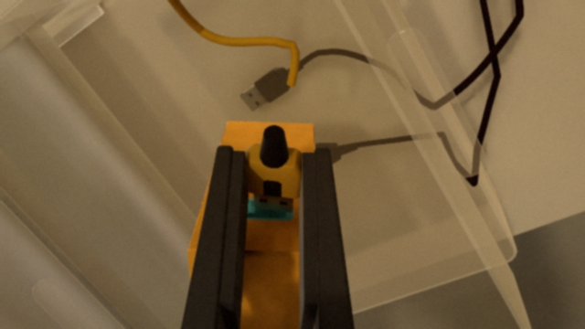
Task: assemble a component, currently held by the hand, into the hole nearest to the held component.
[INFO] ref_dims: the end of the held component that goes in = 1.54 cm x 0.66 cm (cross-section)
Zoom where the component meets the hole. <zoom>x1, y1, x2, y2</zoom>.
<zoom>170, 50, 370, 250</zoom>
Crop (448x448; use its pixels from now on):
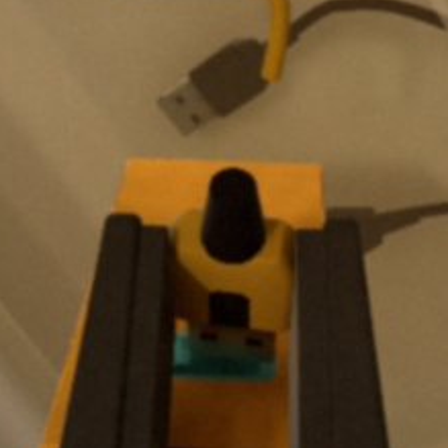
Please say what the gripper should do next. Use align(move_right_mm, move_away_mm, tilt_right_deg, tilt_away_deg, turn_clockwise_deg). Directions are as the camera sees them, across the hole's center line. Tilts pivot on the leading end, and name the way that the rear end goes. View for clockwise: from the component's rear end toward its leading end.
align(-5.1, 1.9, 1, 30, -6)
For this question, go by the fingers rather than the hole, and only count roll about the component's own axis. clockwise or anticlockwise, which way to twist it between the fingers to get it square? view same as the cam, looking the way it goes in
anticlockwise
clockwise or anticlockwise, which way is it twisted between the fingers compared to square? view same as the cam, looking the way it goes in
clockwise
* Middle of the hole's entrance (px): (197, 355)
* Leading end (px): (233, 344)
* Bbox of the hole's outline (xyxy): [129, 335, 261, 376]
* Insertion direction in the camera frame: [-0.03, 0.87, 0.49]
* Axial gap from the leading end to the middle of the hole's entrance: 0.0031 m
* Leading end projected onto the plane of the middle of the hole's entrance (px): (233, 363)
